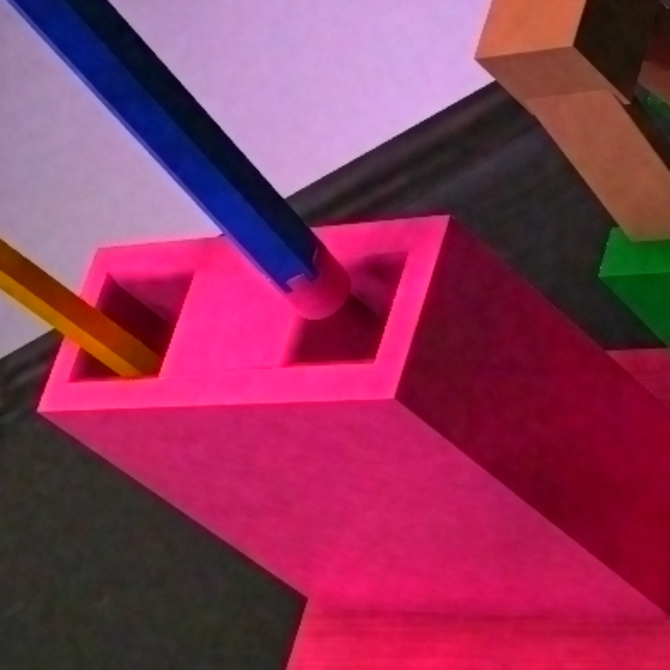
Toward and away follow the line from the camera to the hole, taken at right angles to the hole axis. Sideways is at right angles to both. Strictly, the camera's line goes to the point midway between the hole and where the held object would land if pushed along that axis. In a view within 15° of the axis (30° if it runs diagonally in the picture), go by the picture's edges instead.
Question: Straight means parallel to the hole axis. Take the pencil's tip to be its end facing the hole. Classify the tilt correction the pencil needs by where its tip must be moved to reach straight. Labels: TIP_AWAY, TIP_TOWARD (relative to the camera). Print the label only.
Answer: TIP_TOWARD

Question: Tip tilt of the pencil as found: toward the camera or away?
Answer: As found, the tip is tilted 9° away from the camera.

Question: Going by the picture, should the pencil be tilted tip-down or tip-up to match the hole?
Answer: tip-up

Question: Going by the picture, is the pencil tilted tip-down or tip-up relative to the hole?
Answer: tip-down

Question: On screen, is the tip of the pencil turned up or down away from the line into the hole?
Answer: down
